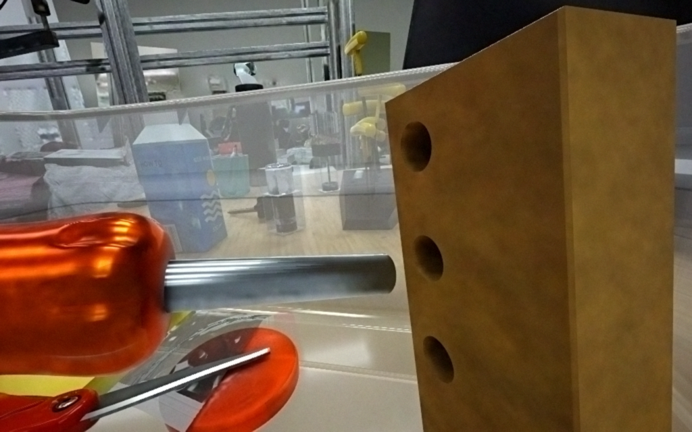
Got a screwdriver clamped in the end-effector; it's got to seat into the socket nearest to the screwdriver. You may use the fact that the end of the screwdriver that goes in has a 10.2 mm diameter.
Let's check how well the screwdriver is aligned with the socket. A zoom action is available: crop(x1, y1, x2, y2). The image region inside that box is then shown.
crop(160, 140, 440, 420)
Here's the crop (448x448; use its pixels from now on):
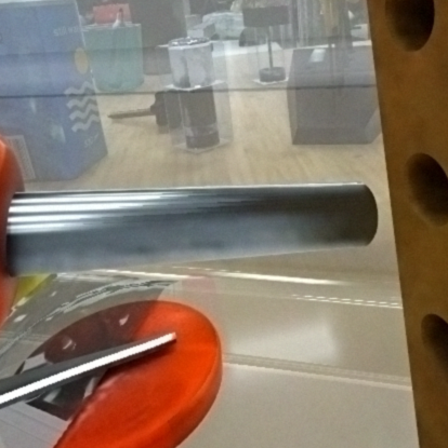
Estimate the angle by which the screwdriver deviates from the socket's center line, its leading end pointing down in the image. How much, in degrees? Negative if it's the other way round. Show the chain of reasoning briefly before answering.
Leading end at (363, 213)
30 mm back along its center line: (169, 224)
If it were straight, that would be at (173, 269)
The difference has a component of 44.0 px up in the image
At about 7.45 px/mm, that's 44.0 / 7.45 = 5.9 mm
Its back end leans asin(5.9 / 30) = 11° that way, so its leading end points down in the image
So: 11
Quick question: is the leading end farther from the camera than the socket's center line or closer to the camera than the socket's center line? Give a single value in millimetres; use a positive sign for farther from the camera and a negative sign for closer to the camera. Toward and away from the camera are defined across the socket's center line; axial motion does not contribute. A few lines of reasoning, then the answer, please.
Leading end at (363, 213), socket at (426, 189)
Gap along the axis ≈ 11.7 mm
Pushed straight in, it lands at (422, 195)
Its miss has a component of 5.7 px farther from the camera
Scale that way ≈ 3.46 px/mm
Offset = 5.7 / 3.46 = 1.6 mm
So: 1.6
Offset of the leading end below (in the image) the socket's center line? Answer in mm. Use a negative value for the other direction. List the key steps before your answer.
Leading end at (363, 213), socket at (426, 189)
Gap along the axis ≈ 11.7 mm
Pushed straight in, it lands at (422, 195)
Its miss has a component of 4.7 px down in the image
Scale that way ≈ 6.12 px/mm
Offset = 4.7 / 6.12 = 0.8 mm
So: 0.8
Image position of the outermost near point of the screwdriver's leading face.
(379, 209)
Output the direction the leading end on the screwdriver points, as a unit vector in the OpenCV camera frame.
[0.93, 0.02, 0.36]
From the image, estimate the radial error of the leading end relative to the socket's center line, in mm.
1.8 mm
